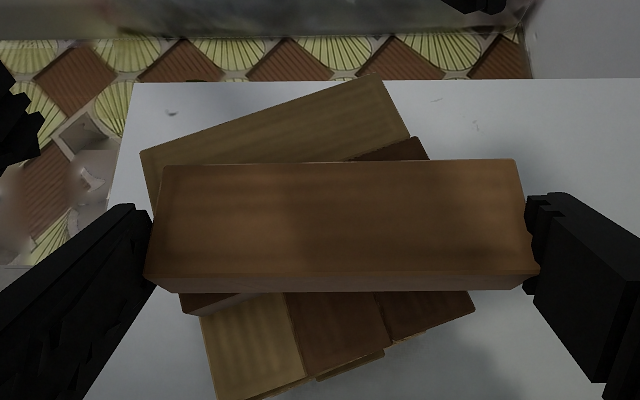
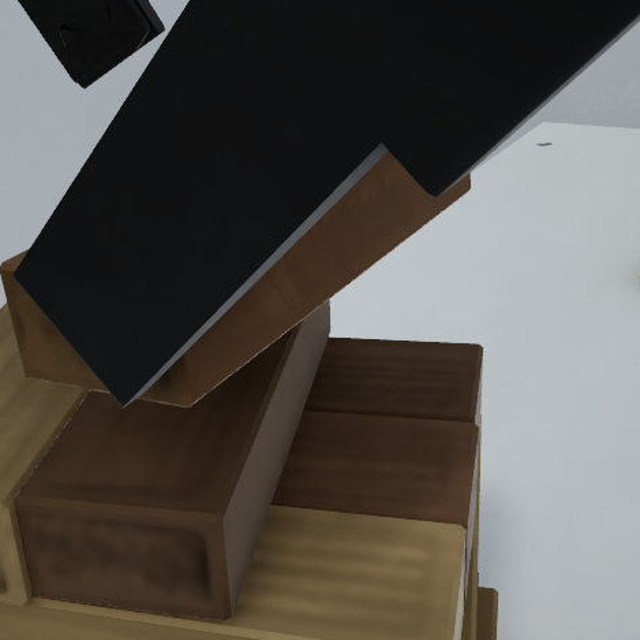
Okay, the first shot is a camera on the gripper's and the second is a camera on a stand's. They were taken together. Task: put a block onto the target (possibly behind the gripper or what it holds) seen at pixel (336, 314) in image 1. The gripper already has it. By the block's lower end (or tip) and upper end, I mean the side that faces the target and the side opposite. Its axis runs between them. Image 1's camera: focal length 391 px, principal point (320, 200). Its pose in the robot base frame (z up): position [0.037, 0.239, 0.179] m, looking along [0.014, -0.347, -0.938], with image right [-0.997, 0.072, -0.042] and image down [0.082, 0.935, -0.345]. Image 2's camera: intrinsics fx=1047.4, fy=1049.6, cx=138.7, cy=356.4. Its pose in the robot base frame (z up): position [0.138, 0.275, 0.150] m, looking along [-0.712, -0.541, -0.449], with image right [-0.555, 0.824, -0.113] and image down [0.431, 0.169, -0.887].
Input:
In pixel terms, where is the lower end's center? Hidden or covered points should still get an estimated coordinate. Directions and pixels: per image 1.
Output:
(337, 238)
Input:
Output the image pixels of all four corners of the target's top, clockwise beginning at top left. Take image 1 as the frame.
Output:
(279, 286), (361, 256), (396, 343), (308, 377)
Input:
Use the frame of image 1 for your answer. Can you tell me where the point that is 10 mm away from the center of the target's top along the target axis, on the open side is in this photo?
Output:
(336, 311)
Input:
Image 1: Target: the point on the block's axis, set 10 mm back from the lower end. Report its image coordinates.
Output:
(337, 220)
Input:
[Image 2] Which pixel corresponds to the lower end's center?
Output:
(275, 274)
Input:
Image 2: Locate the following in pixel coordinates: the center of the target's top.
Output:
(377, 459)
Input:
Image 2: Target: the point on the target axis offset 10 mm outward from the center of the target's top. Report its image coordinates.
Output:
(377, 387)
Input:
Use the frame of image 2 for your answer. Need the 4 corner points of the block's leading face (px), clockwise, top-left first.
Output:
(22, 380), (329, 188), (473, 191), (189, 412)
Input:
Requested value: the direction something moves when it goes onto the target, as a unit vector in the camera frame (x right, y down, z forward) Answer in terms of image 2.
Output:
[0.11, 0.89, 0.45]
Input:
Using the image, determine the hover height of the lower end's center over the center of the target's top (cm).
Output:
2.2
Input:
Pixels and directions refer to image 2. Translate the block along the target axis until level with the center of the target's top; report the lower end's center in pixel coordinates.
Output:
(284, 430)
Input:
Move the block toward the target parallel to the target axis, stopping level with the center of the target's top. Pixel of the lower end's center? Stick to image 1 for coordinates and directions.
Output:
(337, 260)
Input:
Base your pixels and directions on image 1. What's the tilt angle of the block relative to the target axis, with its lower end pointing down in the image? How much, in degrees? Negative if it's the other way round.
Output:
5
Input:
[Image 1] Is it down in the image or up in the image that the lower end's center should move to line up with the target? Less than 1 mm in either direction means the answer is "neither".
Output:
Down
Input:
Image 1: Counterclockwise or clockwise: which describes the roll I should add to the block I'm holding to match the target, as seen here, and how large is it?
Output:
Counterclockwise, 19°.
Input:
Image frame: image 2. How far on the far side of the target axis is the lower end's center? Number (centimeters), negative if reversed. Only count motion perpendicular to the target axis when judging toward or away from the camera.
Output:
0.7
